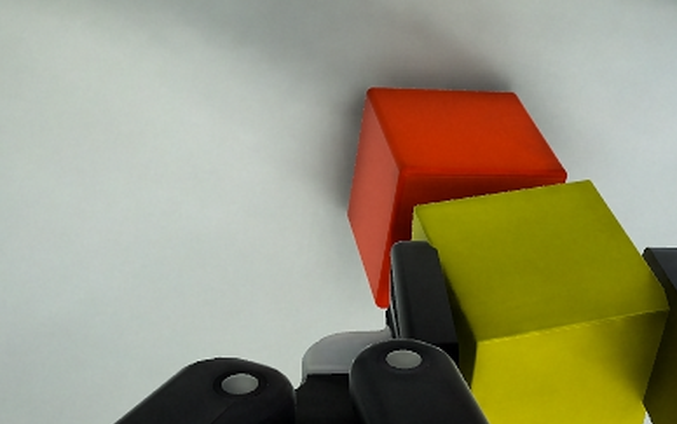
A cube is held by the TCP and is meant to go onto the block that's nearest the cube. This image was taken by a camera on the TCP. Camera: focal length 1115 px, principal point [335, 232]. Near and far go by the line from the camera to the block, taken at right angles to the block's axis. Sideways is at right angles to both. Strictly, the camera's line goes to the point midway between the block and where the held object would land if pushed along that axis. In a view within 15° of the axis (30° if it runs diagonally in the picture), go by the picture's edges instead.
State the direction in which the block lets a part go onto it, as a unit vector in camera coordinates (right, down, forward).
[-0.18, -0.57, 0.80]
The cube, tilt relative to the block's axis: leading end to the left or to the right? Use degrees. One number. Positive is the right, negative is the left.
-1
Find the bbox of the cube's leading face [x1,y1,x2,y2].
[403, 177, 590, 341]
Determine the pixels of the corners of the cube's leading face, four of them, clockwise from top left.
[412, 204], [590, 177], [564, 314], [403, 341]
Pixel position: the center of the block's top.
[471, 244]
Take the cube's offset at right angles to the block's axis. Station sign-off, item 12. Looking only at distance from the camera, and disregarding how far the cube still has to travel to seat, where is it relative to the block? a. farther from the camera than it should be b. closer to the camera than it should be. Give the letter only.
b
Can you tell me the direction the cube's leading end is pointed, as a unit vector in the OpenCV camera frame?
[-0.23, -0.63, 0.74]
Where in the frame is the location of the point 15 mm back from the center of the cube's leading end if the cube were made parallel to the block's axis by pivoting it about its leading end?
[522, 320]
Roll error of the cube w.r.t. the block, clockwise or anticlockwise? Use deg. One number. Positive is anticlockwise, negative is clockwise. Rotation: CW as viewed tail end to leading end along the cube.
8
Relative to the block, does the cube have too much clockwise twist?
No.
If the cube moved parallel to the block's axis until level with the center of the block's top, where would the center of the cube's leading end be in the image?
[475, 226]
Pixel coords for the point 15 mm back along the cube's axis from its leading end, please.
[526, 326]
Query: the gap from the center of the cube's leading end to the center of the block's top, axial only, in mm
10.6 mm
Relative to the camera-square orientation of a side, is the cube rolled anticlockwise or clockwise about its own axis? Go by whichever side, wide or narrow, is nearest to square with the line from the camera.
Clockwise
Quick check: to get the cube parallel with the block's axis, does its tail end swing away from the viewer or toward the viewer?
Toward
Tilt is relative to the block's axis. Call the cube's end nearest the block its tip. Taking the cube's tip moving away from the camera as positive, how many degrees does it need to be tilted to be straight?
6°
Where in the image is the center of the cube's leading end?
[493, 262]
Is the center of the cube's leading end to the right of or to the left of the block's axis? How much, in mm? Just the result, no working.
Right, 2.0 mm
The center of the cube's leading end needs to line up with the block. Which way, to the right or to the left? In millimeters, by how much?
Left, 2.0 mm
